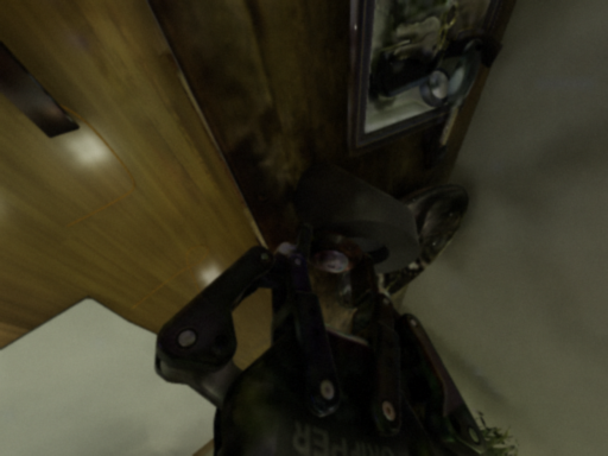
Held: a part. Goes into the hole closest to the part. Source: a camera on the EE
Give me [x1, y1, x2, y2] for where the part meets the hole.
[220, 150, 430, 360]
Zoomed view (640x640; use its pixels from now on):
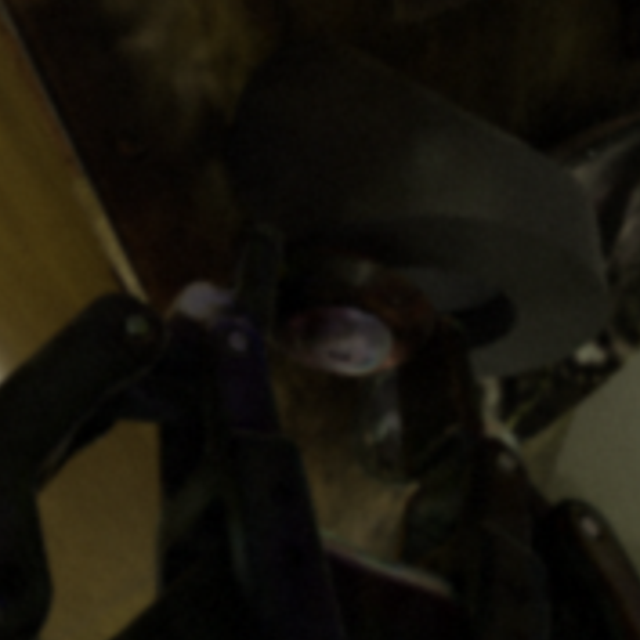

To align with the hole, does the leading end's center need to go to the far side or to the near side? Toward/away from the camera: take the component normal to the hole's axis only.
Far side

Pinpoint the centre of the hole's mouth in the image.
(420, 315)

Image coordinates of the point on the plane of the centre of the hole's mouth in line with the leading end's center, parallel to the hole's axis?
(345, 264)

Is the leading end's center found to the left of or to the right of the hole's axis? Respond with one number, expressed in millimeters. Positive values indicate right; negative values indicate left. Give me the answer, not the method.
-21.6

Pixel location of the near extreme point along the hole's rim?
(429, 267)

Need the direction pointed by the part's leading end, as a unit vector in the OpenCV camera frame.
[0.23, -0.80, 0.56]

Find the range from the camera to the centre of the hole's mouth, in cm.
18.8 cm

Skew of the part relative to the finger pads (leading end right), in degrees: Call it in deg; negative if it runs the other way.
-2
